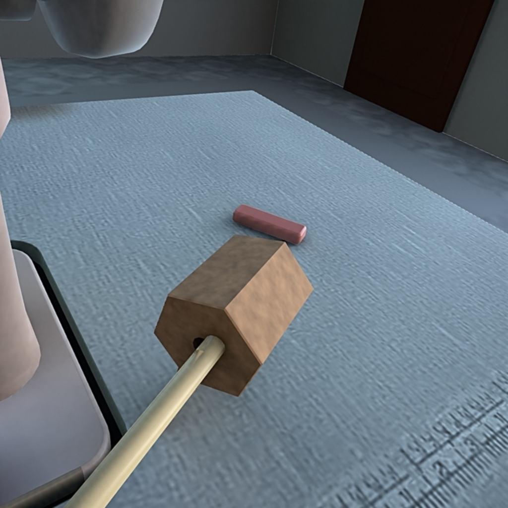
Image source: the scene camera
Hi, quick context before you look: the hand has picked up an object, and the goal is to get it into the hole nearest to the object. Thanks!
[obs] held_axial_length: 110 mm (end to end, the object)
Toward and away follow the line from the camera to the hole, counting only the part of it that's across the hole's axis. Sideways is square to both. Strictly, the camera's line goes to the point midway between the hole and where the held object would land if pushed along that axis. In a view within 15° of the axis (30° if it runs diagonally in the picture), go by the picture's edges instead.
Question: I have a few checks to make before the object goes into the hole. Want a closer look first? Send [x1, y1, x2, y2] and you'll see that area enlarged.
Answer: [170, 300, 280, 410]
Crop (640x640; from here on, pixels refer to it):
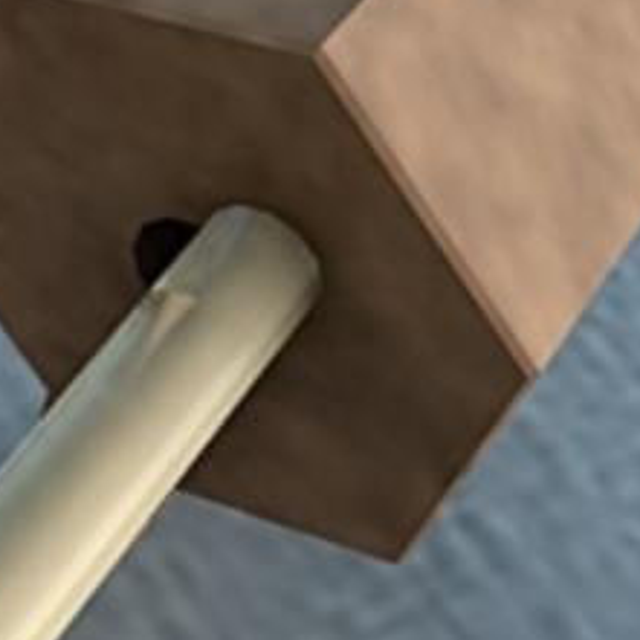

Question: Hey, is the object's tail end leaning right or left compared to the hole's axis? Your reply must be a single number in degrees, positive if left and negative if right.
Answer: -1

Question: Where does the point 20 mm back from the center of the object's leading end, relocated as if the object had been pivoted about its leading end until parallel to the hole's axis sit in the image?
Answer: (56, 505)

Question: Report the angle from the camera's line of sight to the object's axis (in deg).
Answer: 54°

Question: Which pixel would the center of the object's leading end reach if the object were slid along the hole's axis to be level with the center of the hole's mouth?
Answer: (268, 253)

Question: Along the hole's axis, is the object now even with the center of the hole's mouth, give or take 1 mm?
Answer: yes

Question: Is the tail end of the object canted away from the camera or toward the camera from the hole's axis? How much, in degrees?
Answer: away, 1°

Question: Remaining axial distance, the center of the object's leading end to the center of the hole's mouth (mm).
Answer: 0.5 mm

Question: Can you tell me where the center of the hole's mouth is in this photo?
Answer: (196, 279)

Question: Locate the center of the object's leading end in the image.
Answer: (264, 258)

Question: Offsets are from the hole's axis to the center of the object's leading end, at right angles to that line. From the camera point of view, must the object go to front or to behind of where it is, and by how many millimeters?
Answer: To behind, 6.4 mm

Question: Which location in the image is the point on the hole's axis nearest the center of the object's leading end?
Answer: (191, 284)
